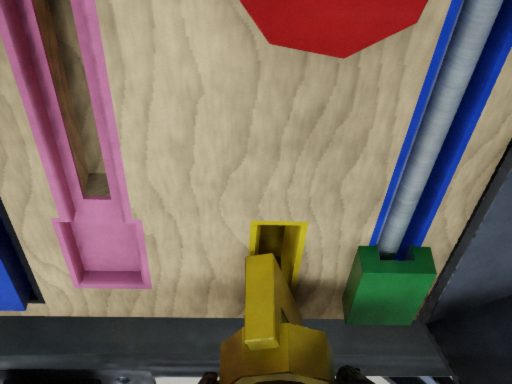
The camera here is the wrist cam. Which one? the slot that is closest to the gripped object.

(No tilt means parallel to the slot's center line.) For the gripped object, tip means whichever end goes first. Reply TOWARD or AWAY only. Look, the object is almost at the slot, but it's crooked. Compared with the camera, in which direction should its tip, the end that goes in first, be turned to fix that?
AWAY
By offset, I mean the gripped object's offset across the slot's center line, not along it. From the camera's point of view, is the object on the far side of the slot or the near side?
The far side
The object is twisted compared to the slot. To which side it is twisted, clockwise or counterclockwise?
Counterclockwise
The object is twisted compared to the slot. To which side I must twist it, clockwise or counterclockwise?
Clockwise
